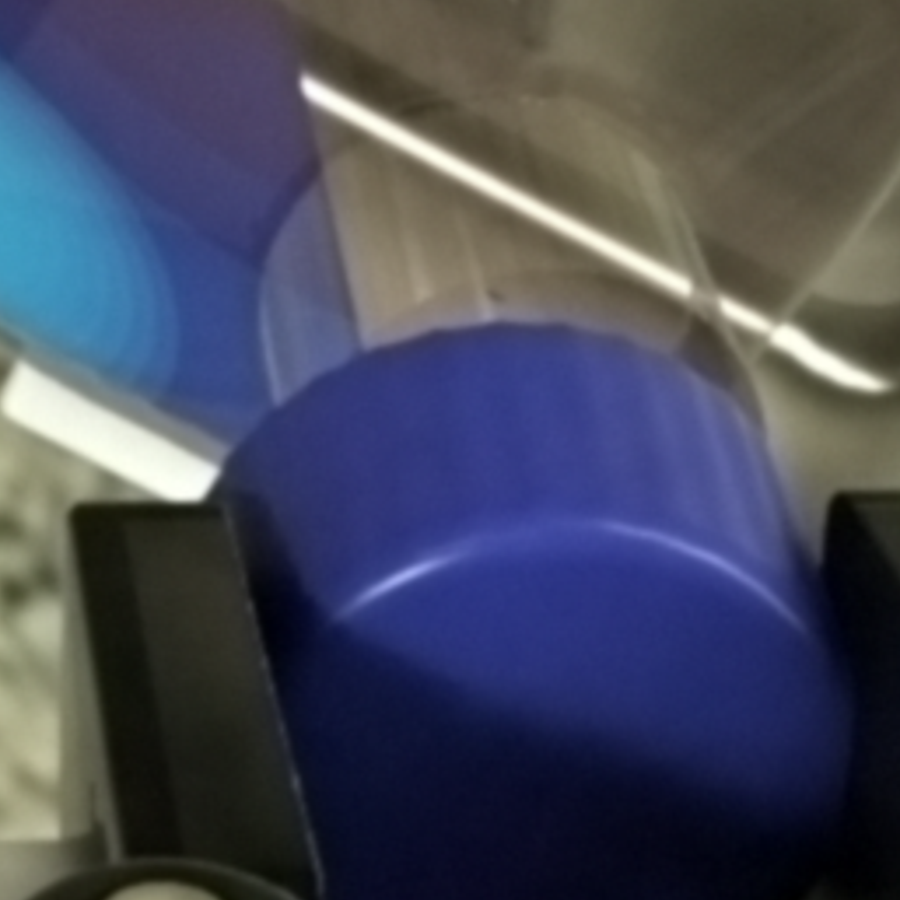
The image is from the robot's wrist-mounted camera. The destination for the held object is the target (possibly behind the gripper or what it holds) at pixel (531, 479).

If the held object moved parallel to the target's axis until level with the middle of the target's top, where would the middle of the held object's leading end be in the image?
(442, 415)
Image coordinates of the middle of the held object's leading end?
(487, 590)
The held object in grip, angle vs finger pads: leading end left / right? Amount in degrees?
1 deg right
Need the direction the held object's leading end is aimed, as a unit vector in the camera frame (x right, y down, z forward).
[-0.01, -0.52, 0.85]
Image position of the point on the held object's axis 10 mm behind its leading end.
(518, 711)
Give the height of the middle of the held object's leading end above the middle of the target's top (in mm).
17
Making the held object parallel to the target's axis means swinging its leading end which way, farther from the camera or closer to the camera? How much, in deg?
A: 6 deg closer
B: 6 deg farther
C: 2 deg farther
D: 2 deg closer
C
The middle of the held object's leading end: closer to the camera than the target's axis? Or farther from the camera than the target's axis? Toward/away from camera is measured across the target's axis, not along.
closer
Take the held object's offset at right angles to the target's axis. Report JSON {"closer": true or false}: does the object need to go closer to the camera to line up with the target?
{"closer": false}
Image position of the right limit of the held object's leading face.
(798, 509)
